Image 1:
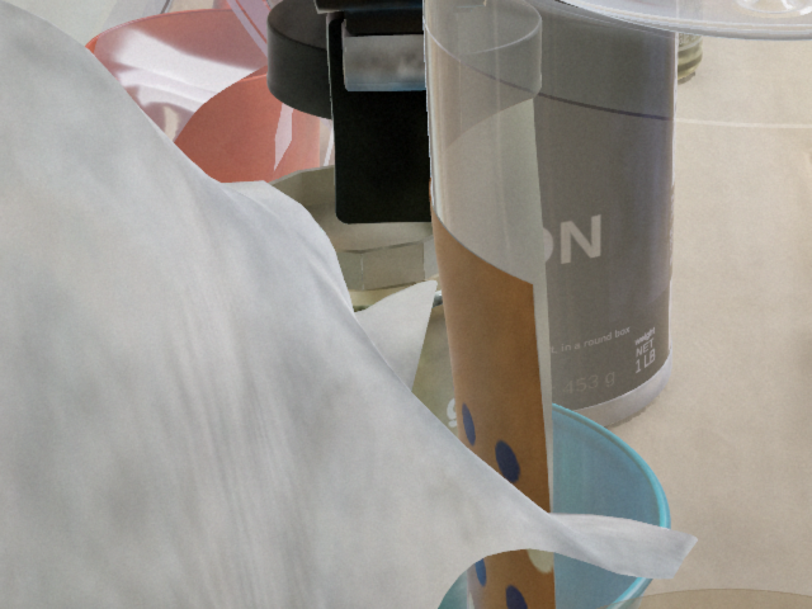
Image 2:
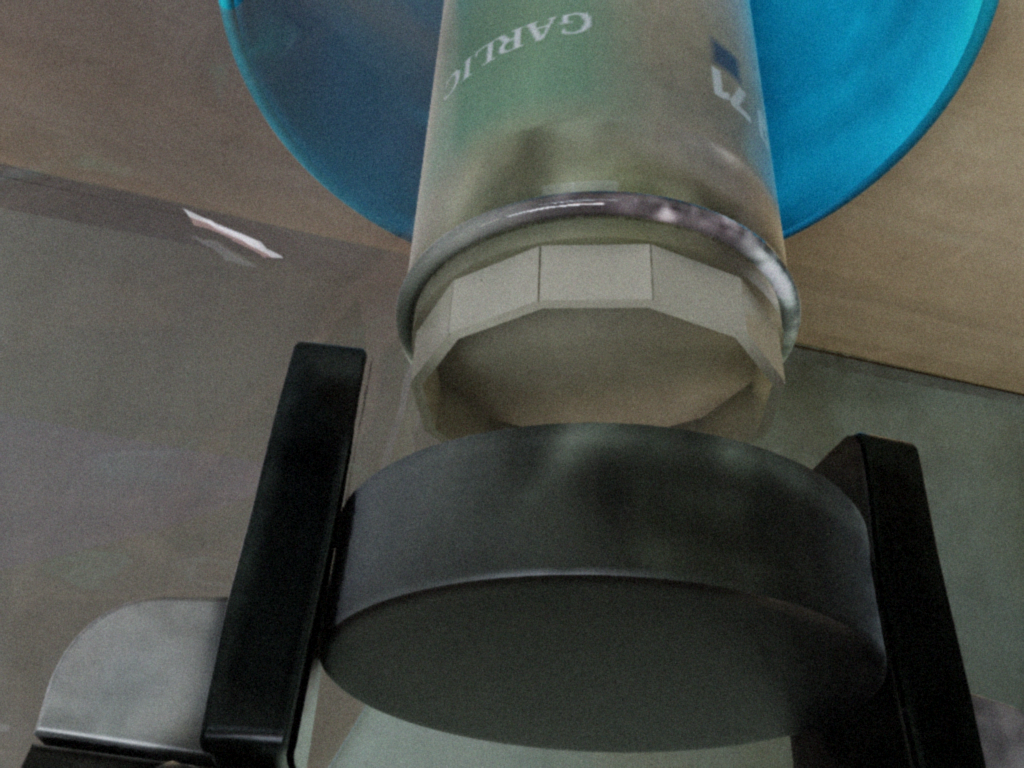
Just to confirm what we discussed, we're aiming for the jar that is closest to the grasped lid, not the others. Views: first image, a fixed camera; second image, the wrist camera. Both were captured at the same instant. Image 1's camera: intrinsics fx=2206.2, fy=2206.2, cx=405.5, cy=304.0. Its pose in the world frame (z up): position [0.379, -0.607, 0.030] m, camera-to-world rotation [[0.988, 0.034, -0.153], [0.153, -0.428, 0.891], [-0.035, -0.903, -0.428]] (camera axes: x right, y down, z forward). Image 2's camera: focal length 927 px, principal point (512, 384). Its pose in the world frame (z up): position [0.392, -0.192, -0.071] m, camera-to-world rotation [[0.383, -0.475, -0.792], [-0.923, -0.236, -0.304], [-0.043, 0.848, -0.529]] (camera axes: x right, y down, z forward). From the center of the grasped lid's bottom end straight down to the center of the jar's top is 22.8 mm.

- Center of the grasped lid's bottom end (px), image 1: (404, 81)
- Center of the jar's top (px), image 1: (357, 205)
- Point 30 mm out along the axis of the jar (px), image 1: (349, 51)
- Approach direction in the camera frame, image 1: [0.04, 0.90, 0.43]
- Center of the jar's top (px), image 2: (594, 408)
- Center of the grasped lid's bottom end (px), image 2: (595, 558)
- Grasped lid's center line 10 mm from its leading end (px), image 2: (595, 660)
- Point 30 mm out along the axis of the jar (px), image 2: (595, 661)
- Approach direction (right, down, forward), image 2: [0.04, -0.85, 0.53]
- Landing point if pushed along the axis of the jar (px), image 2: (594, 362)
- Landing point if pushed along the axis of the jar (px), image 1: (408, 197)
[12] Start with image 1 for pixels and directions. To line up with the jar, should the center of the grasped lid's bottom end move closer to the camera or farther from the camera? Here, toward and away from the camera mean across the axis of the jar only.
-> Closer
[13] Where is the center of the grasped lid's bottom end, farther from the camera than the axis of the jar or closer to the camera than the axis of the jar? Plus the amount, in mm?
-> Farther, 2.8 mm
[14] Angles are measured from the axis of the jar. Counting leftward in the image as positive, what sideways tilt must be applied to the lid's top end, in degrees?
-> 2°
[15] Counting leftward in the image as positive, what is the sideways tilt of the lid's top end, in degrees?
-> -2°
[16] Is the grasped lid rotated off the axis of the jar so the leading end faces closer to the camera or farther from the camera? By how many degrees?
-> Closer, 1°
